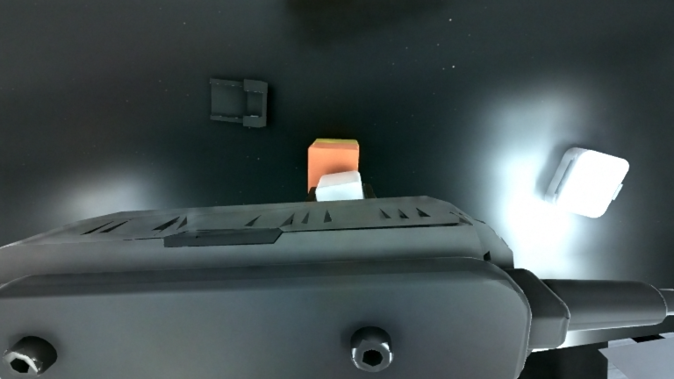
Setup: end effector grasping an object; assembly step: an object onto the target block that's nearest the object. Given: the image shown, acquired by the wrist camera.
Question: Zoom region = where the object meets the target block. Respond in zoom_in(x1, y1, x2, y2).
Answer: zoom_in(240, 90, 390, 240)
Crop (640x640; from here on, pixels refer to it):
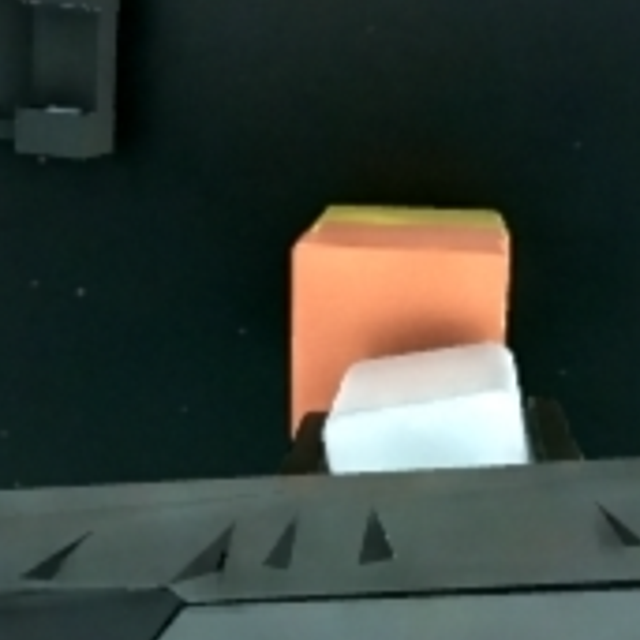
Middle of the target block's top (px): [396, 358]
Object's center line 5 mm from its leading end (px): [440, 458]
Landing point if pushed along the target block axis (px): [441, 444]
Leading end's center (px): [441, 448]

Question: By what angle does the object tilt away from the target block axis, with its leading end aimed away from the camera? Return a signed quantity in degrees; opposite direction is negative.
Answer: 0

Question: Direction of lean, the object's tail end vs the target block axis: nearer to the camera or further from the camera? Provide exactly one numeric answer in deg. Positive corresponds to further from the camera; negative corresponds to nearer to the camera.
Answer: 0
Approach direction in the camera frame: [0.02, -0.28, 0.96]

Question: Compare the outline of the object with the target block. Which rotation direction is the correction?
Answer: Clockwise

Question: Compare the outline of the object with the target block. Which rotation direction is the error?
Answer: Counterclockwise

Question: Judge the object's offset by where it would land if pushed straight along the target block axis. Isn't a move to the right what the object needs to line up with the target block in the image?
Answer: No

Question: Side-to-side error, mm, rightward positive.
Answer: 8 mm

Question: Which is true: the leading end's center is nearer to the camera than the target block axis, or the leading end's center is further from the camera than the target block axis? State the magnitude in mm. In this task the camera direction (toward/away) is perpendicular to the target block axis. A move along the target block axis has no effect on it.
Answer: 14 mm further

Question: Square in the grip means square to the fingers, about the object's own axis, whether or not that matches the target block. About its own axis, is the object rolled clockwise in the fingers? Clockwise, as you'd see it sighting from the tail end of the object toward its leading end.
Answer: No

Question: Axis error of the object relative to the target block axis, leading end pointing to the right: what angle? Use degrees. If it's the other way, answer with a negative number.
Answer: 1
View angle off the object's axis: 17 deg
